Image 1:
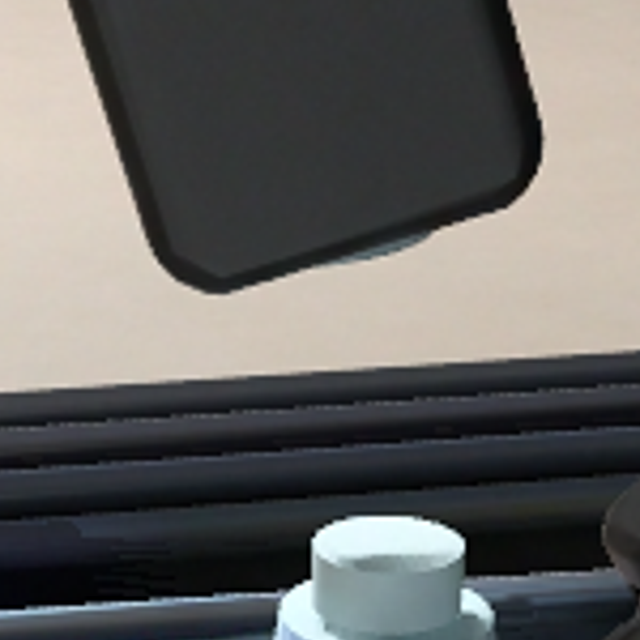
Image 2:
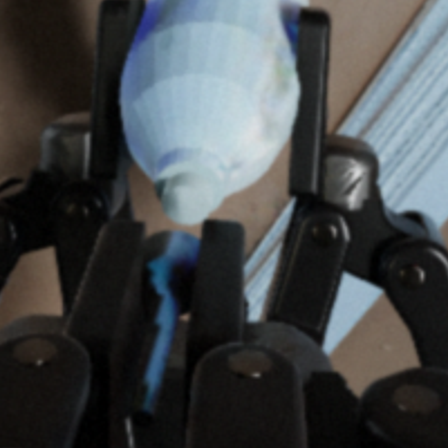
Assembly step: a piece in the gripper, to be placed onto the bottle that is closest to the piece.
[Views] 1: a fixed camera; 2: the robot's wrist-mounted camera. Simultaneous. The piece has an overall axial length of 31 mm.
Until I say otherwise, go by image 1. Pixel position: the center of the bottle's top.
(388, 544)
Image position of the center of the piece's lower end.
(322, 236)
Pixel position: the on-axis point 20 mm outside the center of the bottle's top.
(399, 216)
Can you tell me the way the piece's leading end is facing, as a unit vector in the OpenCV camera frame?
[0.11, 0.92, 0.37]
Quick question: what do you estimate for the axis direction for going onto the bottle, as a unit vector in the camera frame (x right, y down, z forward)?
[-0.02, 0.92, 0.40]
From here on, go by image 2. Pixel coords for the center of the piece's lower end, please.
(173, 264)
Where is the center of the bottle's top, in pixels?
(186, 205)
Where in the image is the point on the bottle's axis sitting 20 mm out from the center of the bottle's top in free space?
(167, 290)
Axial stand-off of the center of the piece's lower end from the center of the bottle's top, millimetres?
19 mm
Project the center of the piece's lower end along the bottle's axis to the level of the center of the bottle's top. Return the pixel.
(190, 187)
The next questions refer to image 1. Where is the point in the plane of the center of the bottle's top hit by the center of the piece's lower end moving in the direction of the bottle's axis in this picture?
(315, 538)
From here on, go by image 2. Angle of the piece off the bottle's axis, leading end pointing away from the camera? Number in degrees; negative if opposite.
8
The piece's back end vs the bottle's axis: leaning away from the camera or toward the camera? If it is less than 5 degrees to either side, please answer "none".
Toward
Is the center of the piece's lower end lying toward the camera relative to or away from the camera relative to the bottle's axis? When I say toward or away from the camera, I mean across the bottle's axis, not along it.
Toward
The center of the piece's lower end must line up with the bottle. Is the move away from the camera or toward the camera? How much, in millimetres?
4 mm away
